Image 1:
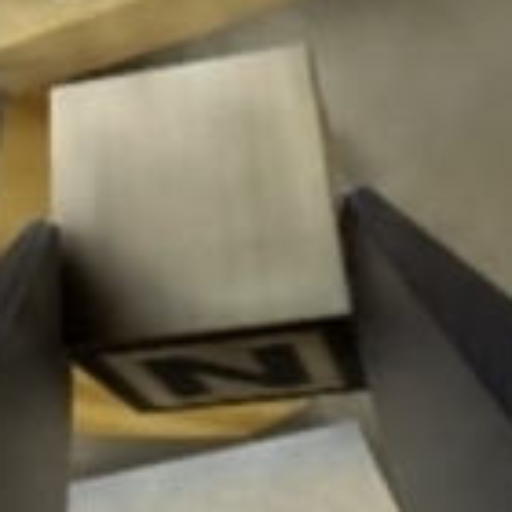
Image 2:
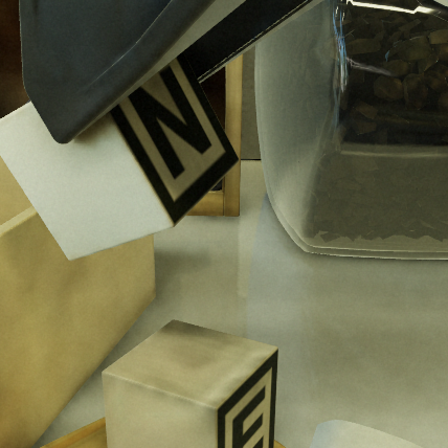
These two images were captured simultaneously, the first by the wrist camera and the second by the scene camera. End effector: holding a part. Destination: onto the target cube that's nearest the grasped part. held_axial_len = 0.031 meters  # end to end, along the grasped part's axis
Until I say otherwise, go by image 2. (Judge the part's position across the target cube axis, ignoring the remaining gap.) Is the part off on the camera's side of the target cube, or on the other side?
the other side
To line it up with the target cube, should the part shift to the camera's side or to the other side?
the camera's side
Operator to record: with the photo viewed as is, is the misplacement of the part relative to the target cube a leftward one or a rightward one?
Leftward
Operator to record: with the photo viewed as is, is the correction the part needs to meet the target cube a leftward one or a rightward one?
Rightward
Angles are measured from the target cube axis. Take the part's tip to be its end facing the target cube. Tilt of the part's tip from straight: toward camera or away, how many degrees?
Toward, 4°
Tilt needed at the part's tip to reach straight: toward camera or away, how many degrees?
Away, 4°
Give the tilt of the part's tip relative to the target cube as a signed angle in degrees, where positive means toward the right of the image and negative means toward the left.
+28°
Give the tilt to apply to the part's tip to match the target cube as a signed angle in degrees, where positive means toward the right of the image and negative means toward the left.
-28°
